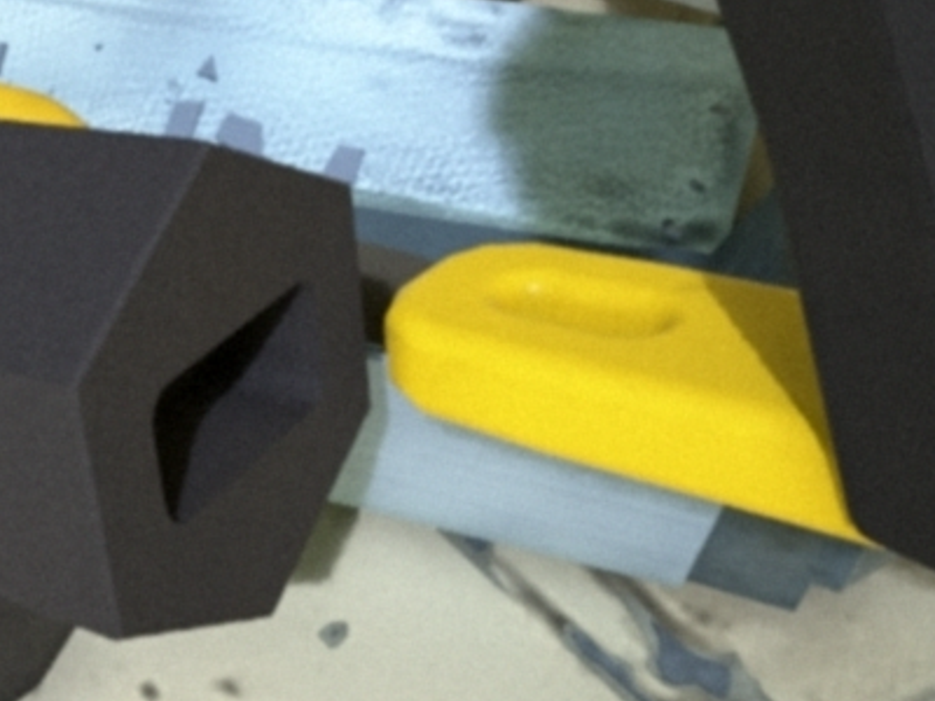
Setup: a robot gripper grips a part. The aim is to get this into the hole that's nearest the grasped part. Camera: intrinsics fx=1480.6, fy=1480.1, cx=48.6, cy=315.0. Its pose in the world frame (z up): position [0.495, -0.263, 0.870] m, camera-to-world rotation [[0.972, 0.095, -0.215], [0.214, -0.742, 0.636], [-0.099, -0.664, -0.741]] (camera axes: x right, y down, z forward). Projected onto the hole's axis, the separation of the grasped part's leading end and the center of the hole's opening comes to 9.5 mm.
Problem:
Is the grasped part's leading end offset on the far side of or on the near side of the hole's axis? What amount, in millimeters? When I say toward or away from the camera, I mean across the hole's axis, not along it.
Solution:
13.9 mm to the far side

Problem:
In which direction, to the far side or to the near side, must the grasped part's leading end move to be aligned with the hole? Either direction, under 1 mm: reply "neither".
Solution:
Near side

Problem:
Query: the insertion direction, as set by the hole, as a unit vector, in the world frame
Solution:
[-0.88, 0.37, -0.29]

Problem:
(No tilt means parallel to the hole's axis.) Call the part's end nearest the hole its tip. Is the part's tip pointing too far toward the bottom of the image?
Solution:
No

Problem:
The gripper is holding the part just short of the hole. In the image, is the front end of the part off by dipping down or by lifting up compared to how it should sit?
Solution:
up

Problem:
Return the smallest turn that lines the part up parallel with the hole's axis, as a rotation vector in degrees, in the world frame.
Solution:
[-1, 2, 6]

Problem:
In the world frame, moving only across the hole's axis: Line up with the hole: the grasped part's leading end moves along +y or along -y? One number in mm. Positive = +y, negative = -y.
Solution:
-16.6

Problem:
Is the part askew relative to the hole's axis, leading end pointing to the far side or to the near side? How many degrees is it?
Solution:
5° to the far side

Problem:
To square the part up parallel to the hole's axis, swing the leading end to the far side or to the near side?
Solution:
Near side

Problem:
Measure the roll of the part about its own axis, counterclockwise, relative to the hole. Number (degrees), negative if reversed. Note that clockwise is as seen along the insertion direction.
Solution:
0

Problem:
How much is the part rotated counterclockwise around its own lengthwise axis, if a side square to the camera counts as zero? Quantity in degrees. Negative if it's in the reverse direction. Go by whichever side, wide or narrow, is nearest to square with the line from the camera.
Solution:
32
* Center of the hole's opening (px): (244, 398)
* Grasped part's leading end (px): (419, 310)
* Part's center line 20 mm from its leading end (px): (606, 355)
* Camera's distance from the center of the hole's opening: 14.7 cm
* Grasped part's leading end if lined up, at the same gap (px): (329, 418)
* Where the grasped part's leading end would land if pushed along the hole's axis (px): (337, 296)
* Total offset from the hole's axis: 18.4 mm
